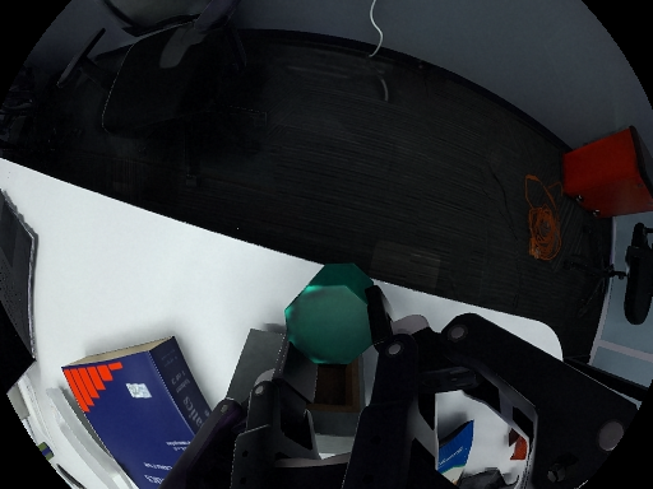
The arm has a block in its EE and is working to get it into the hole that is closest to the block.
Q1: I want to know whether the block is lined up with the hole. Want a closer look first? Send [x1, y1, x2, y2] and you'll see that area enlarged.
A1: [210, 230, 430, 450]
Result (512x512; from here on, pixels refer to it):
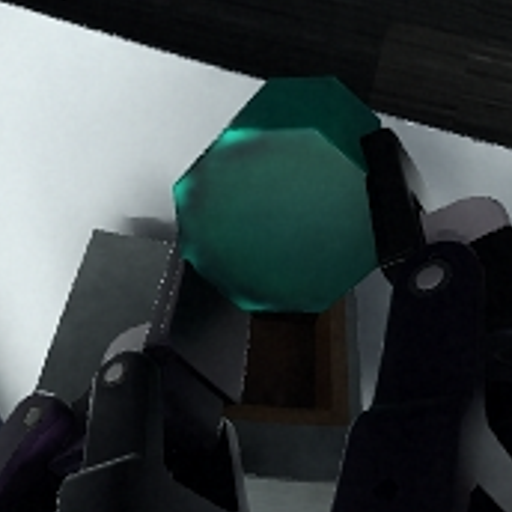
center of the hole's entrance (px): (259, 338)
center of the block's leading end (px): (296, 260)
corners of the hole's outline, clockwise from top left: (198, 269), (330, 286), (332, 412), (174, 394)
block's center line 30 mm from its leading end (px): (288, 134)
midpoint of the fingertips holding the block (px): (305, 206)
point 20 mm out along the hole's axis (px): (269, 297)
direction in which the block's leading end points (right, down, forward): [0.07, 0.99, 0.15]
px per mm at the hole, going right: 3.7
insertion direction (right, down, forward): [-0.14, 0.87, 0.47]
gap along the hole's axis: 0.038 m
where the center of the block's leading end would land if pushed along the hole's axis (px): (272, 343)
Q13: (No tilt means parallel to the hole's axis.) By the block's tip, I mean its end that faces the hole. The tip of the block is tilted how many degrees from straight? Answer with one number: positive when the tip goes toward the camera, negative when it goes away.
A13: +17°
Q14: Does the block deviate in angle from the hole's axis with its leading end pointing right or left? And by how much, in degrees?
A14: right, 16 deg
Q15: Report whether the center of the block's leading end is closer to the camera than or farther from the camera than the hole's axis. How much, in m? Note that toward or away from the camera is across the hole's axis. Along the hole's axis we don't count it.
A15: closer, 0.001 m
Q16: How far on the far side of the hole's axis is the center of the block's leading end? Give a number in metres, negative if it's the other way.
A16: -0.001
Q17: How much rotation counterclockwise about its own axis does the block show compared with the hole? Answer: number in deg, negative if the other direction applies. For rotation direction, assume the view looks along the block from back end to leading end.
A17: -8
